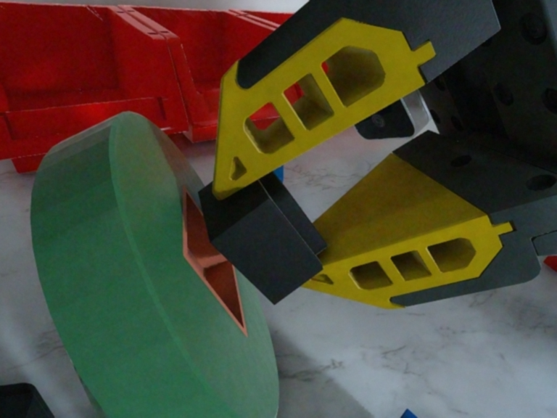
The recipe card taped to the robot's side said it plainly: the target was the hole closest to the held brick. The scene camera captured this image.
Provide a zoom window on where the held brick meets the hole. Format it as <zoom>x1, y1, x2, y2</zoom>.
<zoom>70, 120, 350, 400</zoom>
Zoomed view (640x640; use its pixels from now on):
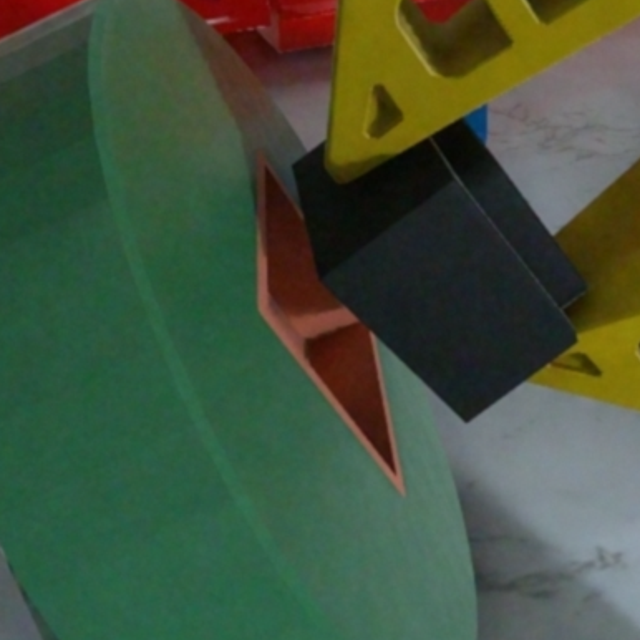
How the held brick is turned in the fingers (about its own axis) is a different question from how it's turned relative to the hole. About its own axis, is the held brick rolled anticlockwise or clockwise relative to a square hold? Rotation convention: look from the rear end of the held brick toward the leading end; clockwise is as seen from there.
Anticlockwise
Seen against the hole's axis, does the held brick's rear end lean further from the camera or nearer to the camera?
Nearer
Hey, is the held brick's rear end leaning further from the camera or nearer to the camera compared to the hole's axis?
Nearer
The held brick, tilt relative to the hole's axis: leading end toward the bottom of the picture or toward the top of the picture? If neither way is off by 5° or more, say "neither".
Down
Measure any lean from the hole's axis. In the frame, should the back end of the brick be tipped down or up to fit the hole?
down
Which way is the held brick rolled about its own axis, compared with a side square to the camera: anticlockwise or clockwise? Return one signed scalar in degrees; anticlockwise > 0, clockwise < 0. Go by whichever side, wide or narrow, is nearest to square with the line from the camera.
+33.1
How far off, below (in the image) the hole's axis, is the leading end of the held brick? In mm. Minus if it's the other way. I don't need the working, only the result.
-0.4
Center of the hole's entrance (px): (328, 314)
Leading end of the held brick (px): (374, 289)
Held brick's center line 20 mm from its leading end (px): (490, 203)
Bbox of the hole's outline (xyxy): [264, 162, 397, 478]
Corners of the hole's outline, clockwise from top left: (264, 162), (367, 316), (397, 478), (267, 310)
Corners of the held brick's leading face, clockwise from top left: (290, 164), (413, 295), (467, 425), (317, 280)
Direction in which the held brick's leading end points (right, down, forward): [-0.80, 0.60, 0.04]
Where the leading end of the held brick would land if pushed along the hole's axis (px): (326, 311)
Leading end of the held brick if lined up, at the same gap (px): (376, 291)
